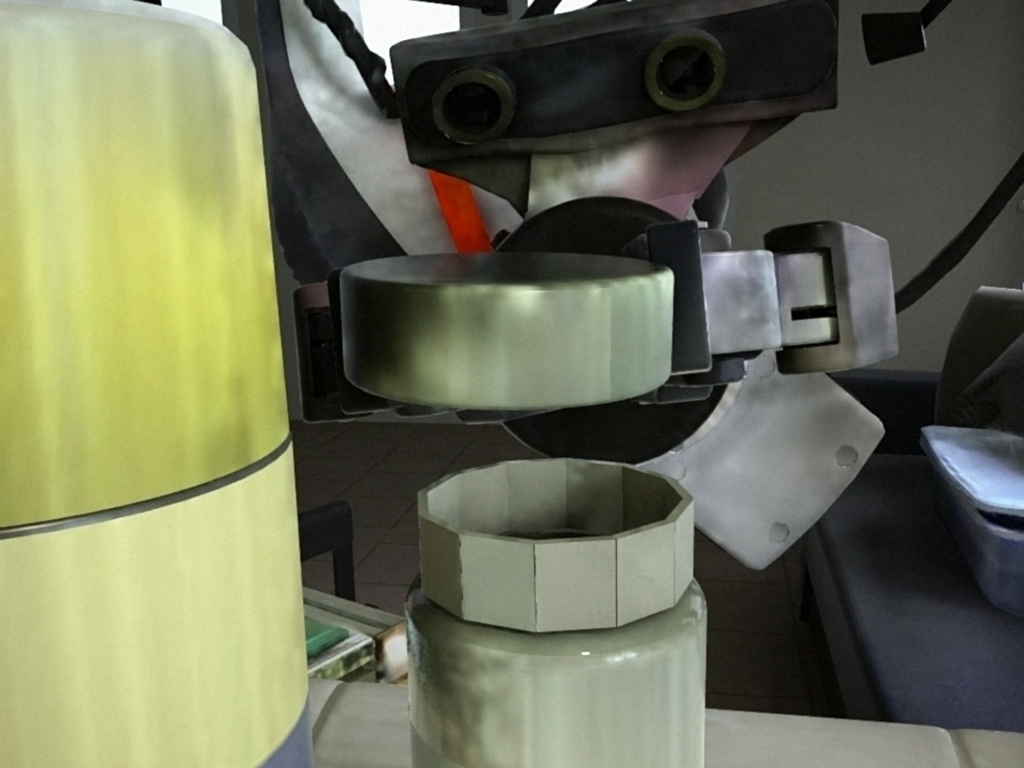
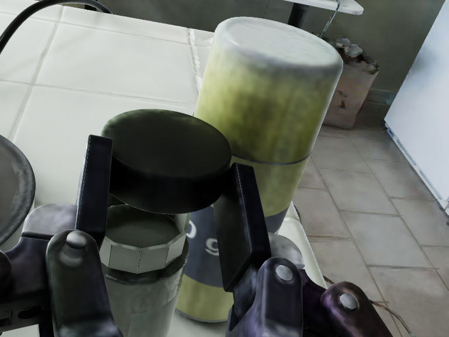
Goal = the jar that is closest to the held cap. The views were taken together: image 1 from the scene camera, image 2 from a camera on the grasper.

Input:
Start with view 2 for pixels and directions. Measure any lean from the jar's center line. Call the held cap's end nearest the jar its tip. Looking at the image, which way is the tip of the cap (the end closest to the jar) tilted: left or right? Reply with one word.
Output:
right
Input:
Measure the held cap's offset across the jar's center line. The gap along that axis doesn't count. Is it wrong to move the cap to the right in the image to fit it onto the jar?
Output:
Yes
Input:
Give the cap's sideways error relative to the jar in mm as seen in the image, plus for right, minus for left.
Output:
+6 mm
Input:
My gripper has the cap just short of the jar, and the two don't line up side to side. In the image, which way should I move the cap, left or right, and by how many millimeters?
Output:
Left, 6 mm
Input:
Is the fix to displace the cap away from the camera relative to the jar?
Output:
No
